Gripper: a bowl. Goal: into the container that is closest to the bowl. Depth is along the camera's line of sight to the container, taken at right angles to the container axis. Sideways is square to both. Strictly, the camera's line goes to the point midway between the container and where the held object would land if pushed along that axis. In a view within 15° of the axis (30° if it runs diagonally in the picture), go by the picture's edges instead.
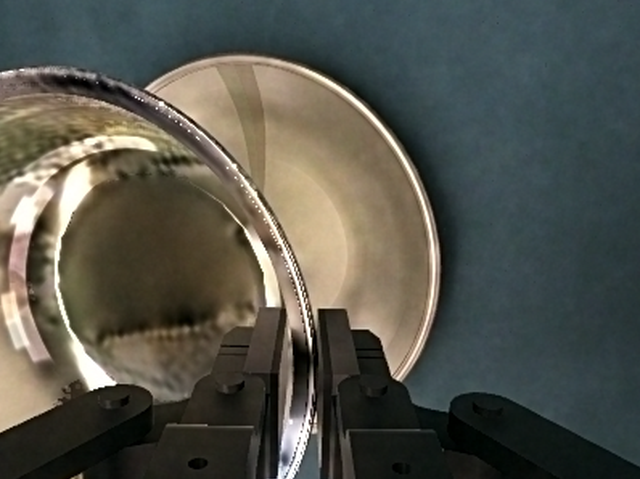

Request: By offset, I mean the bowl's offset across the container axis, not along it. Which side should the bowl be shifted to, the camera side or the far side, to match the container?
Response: The camera side, 9.1 mm.
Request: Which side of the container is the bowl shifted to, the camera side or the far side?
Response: The far side, 9.1 mm.
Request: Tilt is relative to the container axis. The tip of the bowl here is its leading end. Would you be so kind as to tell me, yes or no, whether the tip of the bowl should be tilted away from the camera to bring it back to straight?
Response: No
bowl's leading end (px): (158, 290)
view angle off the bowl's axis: 35°
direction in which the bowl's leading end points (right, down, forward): [0.32, -0.21, 0.92]
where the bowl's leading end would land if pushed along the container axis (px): (220, 259)
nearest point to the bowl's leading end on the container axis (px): (184, 288)
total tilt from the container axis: 5°
